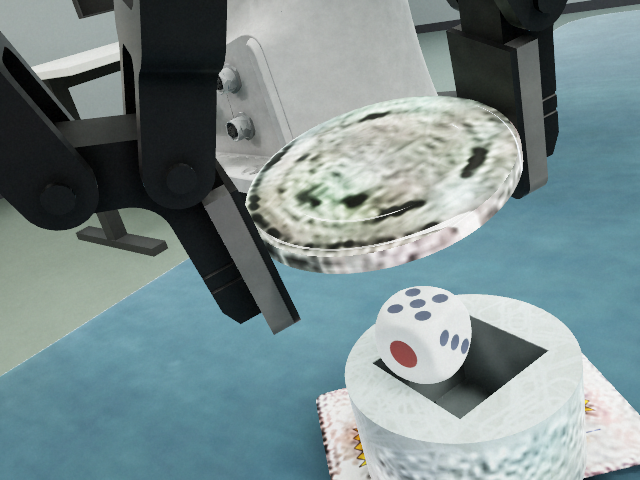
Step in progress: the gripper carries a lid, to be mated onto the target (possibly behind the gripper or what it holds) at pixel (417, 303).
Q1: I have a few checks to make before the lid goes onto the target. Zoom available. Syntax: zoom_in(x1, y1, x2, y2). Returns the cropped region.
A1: zoom_in(220, 0, 590, 370)
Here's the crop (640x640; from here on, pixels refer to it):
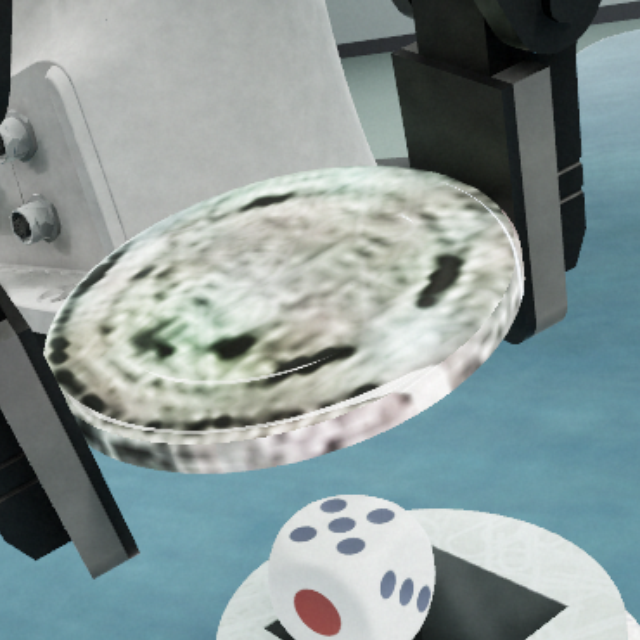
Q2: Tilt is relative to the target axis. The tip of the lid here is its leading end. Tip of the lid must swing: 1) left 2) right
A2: 1
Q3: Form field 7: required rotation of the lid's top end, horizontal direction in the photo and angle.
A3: Right, 4°
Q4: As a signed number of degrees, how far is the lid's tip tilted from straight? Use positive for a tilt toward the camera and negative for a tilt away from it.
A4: -12°
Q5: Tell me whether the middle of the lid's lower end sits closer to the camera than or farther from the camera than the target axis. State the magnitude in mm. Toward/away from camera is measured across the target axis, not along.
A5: 1 mm farther
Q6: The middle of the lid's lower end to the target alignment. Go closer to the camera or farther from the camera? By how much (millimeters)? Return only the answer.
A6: 1 mm closer
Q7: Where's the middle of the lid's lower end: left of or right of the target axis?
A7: left
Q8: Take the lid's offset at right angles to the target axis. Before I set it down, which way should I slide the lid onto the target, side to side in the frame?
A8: Right
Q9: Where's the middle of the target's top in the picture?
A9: (341, 524)
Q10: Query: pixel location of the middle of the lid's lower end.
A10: (273, 309)
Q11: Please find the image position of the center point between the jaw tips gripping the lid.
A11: (298, 403)
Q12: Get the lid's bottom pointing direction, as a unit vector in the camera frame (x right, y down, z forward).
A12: [0.30, 0.76, 0.58]
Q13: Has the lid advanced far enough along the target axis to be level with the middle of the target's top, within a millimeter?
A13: no
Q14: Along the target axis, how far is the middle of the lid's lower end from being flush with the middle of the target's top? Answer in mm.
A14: 32 mm
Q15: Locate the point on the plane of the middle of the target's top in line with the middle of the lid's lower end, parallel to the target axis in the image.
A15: (316, 523)
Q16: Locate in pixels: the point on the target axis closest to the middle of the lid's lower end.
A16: (300, 307)
